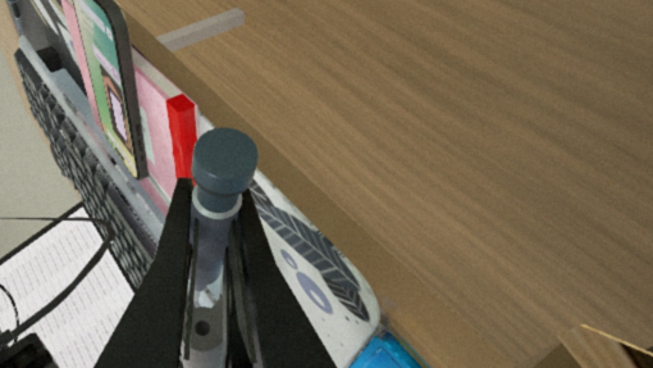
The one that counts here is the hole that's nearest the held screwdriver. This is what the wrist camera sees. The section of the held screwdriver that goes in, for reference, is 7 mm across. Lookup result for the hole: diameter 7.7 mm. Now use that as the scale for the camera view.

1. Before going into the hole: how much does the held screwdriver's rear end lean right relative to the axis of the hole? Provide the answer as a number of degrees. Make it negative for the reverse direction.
4.6
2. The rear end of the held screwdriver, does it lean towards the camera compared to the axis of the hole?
Yes
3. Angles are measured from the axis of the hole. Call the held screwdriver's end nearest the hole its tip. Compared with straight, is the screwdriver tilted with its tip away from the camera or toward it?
It's tilted with its tip away from the camera.
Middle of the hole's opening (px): (202, 328)
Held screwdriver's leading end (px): (195, 301)
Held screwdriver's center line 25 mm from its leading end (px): (200, 279)
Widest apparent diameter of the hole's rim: 16 px
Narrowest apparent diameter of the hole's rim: 15 px
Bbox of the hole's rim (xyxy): [194, 320, 210, 335]
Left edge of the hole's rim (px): (194, 328)
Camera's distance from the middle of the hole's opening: 23.2 cm
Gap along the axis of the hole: 34.0 mm
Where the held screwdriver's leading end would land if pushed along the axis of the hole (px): (196, 331)
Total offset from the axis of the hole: 3.5 mm
